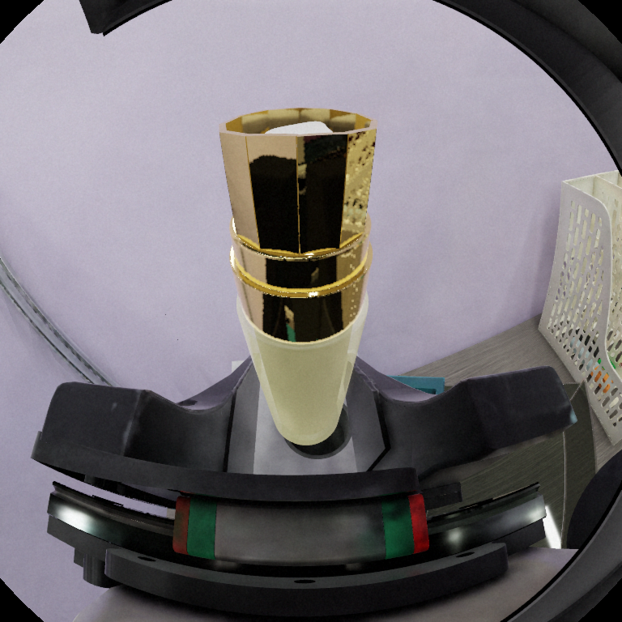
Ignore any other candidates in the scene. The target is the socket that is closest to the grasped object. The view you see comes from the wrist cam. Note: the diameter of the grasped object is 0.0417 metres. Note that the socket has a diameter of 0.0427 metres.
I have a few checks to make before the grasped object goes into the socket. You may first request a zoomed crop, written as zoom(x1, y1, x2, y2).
zoom(170, 190, 450, 470)
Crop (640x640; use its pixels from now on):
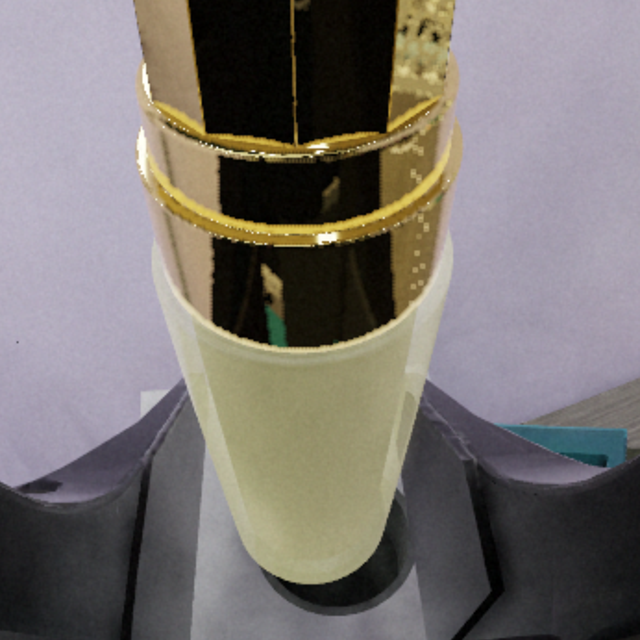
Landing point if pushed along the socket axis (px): x=311, y=524
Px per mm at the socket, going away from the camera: 3.2
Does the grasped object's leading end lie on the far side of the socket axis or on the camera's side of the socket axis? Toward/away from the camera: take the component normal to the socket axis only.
Far side
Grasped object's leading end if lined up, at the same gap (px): x=336, y=527
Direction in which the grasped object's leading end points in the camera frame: [0.00, 0.65, 0.76]
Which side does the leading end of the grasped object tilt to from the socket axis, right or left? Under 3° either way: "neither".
neither
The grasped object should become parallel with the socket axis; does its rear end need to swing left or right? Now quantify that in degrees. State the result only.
Left, 1°
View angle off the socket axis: 18°
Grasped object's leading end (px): x=311, y=514
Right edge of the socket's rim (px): x=409, y=533
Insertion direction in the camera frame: [0.01, 0.65, 0.76]
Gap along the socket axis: 9.1 mm
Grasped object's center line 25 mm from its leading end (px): x=309, y=481
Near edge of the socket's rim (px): x=339, y=607
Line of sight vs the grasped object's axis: 19°
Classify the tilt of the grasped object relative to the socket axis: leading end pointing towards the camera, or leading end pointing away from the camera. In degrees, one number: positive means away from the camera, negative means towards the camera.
1
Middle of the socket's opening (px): x=336, y=536
